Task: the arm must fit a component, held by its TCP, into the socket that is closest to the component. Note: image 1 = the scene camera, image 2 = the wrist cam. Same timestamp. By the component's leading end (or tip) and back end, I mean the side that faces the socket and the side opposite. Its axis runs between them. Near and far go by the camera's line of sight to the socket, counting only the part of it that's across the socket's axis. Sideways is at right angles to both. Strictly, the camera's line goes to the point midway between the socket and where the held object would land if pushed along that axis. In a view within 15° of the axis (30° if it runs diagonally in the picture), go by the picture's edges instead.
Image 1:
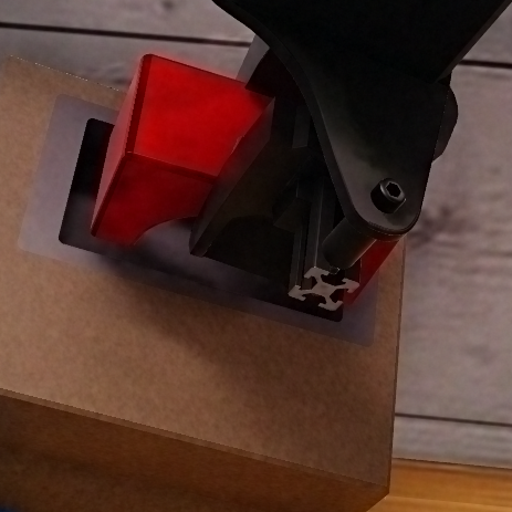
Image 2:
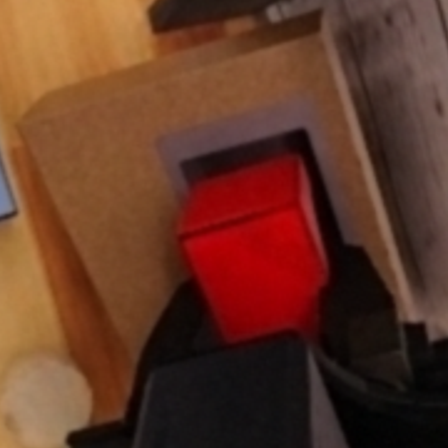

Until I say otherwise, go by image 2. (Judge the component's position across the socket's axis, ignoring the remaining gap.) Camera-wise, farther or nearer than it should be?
Farther

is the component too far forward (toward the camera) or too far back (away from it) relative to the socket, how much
too far back, 3.0 mm

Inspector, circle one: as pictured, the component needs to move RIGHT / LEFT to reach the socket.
Left

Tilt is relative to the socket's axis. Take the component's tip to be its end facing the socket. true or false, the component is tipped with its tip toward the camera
false

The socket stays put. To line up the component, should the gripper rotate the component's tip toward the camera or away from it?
Rotate the tip 3° toward the camera.

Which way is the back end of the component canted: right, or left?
It's canted right.
